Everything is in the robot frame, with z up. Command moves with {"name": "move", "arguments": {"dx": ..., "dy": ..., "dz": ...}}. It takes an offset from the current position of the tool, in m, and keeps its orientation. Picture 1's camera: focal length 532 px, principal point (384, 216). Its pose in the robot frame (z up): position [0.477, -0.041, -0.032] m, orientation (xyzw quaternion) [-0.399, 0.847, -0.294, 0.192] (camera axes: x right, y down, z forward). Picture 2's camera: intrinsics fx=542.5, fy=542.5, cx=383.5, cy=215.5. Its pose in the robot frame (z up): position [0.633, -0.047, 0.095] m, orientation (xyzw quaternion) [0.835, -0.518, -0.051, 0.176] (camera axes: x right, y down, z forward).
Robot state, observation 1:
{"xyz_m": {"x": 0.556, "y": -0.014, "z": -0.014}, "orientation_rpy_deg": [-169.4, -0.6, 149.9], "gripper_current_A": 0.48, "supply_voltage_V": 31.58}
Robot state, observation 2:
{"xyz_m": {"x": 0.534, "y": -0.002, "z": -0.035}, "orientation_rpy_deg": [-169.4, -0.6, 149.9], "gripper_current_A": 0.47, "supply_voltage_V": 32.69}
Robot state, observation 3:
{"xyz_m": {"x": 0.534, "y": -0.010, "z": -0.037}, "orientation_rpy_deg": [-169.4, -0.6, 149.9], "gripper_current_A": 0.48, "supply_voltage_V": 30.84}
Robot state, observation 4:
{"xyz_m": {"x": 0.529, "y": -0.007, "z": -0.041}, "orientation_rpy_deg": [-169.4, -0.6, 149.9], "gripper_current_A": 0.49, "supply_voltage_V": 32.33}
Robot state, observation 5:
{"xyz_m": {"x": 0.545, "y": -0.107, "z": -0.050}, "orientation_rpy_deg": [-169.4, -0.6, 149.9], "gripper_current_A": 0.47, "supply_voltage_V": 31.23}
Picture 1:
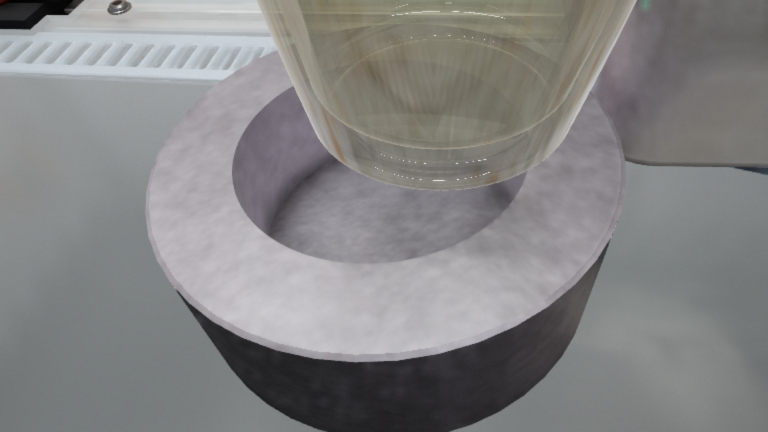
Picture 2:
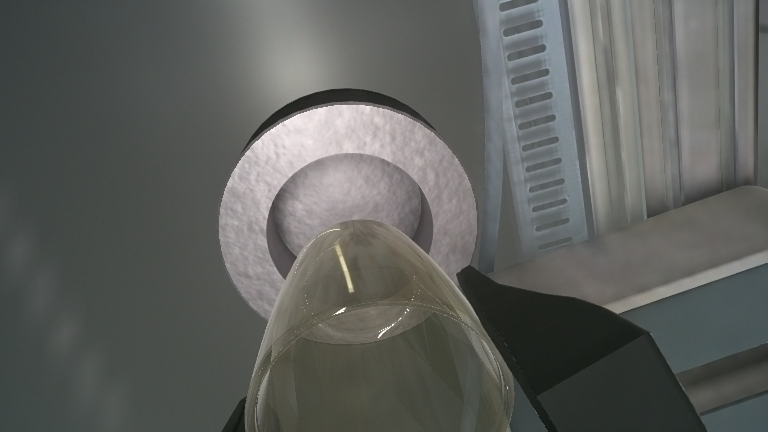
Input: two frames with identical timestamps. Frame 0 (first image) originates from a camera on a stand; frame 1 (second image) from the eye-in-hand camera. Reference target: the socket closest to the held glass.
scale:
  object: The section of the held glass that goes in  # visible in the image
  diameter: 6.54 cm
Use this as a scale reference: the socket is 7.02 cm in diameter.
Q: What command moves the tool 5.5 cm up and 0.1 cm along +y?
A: {"name": "move", "arguments": {"dx": 0.000, "dy": 0.001, "dz": 0.055}}
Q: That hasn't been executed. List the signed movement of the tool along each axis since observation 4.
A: {"x": 0.016, "y": -0.100, "z": -0.009}
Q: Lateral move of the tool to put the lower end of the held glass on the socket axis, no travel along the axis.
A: {"name": "move", "arguments": {"dx": 0.012, "dy": 0.009, "dz": 0.000}}
